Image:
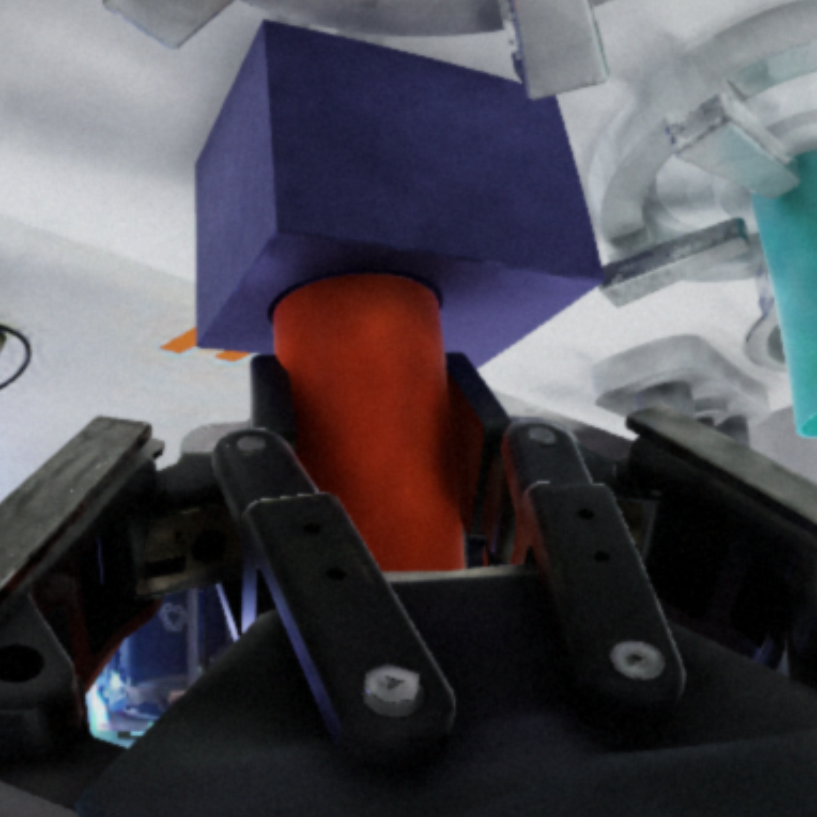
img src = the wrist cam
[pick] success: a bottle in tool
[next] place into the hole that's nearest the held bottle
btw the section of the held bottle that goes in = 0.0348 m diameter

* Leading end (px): (355, 308)
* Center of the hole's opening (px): (355, 310)
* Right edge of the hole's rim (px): (443, 302)
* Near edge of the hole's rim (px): (352, 269)
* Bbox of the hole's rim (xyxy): [267, 268, 443, 344]
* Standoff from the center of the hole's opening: 0.9 mm
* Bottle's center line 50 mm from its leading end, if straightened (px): (373, 549)
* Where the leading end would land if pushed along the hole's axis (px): (355, 305)
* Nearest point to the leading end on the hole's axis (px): (356, 314)

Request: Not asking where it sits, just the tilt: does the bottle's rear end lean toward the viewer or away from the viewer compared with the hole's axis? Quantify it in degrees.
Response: 0 deg
